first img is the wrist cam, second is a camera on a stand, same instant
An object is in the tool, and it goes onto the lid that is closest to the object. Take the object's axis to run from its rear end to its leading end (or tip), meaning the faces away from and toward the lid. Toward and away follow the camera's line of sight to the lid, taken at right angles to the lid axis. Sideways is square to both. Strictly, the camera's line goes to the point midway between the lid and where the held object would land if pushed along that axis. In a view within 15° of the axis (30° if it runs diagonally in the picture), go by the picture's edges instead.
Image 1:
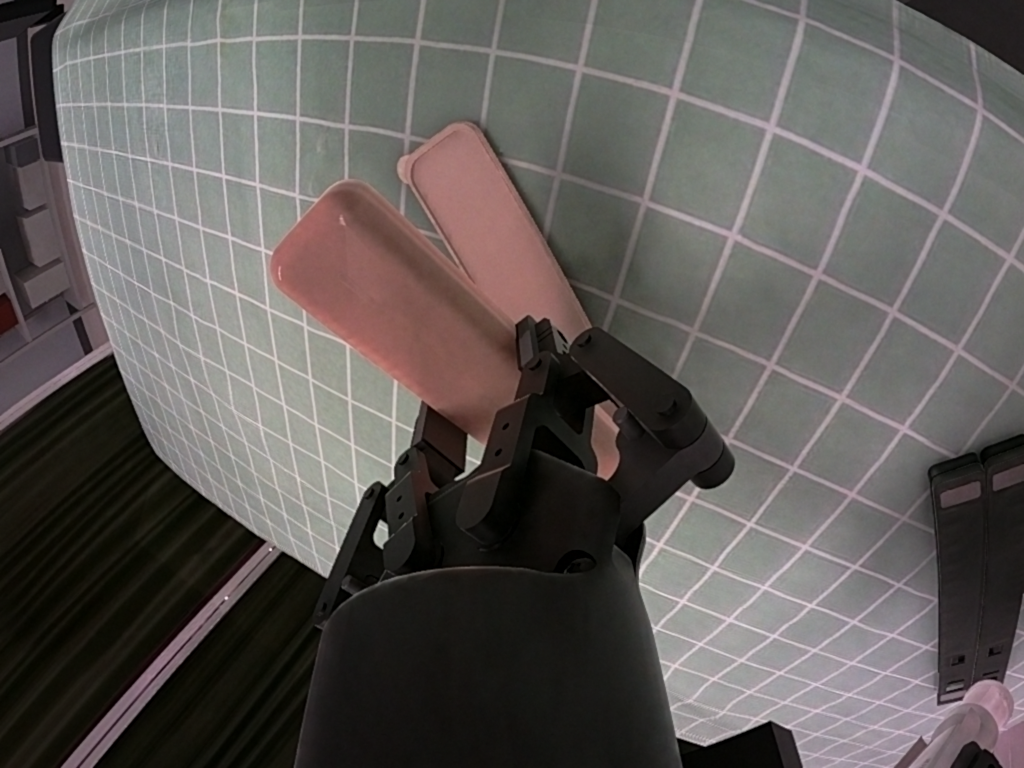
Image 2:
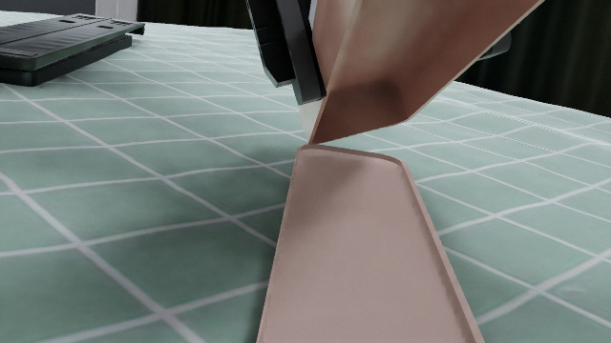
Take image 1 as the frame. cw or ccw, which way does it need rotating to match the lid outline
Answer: cw
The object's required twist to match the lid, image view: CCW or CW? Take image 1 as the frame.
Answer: CW
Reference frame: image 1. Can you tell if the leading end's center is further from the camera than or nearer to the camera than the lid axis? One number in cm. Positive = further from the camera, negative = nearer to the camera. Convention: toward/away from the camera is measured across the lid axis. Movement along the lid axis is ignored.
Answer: 0.29
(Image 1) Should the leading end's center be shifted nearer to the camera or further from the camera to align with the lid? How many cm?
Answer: Nearer, 0.29 cm
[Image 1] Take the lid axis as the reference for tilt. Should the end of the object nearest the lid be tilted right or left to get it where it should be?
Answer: right
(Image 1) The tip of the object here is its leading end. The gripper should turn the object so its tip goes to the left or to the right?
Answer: So the tip goes to the right.
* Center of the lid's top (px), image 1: (530, 315)
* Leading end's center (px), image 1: (488, 367)
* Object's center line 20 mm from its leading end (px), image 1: (492, 398)
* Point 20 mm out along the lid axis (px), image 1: (513, 334)
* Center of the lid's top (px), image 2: (365, 232)
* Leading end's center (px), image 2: (401, 79)
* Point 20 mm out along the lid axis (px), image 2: (378, 167)
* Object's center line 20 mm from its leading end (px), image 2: (382, 11)
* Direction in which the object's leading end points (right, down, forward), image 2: [0.25, 0.96, -0.09]
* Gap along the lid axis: 4.48 cm
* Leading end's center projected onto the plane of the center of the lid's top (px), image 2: (372, 230)
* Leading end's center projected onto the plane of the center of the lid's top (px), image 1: (530, 321)
